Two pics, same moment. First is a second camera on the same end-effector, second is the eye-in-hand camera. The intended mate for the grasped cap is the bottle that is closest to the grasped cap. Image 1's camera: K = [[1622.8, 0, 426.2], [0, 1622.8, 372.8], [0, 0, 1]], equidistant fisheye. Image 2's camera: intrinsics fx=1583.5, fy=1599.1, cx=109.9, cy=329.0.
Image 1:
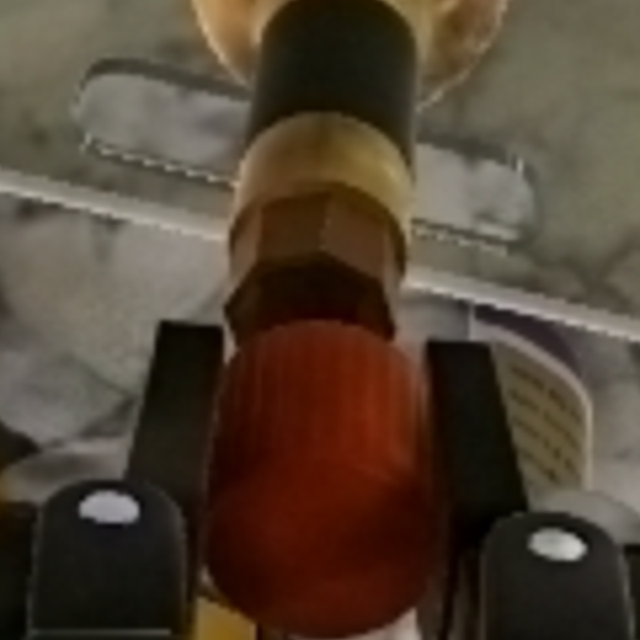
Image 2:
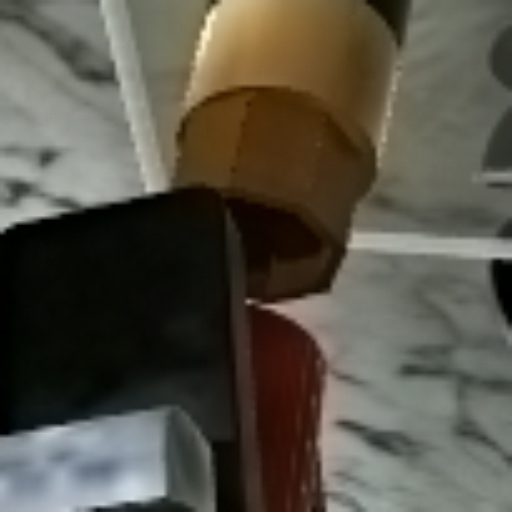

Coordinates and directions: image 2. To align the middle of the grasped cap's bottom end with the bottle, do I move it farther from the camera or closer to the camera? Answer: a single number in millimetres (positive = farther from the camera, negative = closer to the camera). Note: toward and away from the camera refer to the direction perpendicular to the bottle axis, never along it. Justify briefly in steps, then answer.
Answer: Image 2: leading end at [204, 366], bottle at [249, 249]
Image 1: leading end at [323, 416], bottle at [310, 321]
Let g be the gap along the axis, d the offset away from image 2's camera, and s the offset to the right in image 2
s ≈ -1.8 mm
In image 2 it looks 11.6 mm out along the axis: 0.82 g + 0.57 d = 11.6
In image 1 it looks 2.4 mm across the axis (right is positive): 0.92 d + 0.38 s = 2.4
Solving: g = 11.8 mm, d = 3.4 mm
Answer: -3.4
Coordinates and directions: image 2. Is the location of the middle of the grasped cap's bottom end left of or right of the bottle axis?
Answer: Left
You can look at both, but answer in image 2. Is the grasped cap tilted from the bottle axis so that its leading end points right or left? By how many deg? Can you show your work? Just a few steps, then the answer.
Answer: Leading end at [204, 366]
10 mm back along its center line: [199, 460]
If it were straight, that would be at [183, 460]
The difference has a component of 15.6 px right
At about 11.03 px/mm, that's 15.6 / 11.03 = 1.4 mm
Its back end leans asin(1.4 / 10) = 8° that way, so its leading end points left
Answer: Left, 8 degrees
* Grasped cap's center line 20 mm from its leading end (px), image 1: [318, 533]
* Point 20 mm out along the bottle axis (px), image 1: [297, 446]
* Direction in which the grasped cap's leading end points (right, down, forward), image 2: [0.08, -0.83, 0.55]
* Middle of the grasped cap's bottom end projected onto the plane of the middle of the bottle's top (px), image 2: [227, 264]
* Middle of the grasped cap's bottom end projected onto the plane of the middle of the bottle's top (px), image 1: [329, 344]
